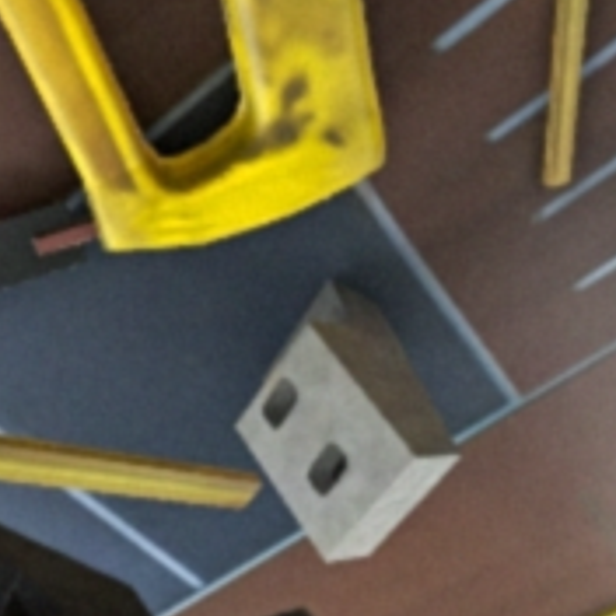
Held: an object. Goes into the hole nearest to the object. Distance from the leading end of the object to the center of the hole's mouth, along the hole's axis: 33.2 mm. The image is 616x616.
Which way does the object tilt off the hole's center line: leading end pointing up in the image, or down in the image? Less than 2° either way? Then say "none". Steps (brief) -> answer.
Leading end at [248, 491]
50 mm back along its center line: [85, 469]
If it were straight, that would be at [84, 503]
The difference has a component of 33.8 px up in the image
At about 4.51 px/mm, that's 33.8 / 4.51 = 7.5 mm
Its tail end leans asin(7.5 / 50) = 9° that way, so its leading end points down in the image
Answer: down

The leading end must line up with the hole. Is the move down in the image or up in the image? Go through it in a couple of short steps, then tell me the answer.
Leading end at [248, 491], hole at [327, 469]
Gap along the axis ≈ 33.2 mm
Pushed straight in, it lands at [334, 484]
Its miss has a component of 15.6 px down in the image
Scale that way ≈ 3.57 px/mm
Offset = 15.6 / 3.57 = 4.4 mm
Answer: up

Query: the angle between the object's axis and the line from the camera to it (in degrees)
47°

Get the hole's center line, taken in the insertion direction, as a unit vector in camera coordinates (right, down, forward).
[0.79, -0.02, 0.61]
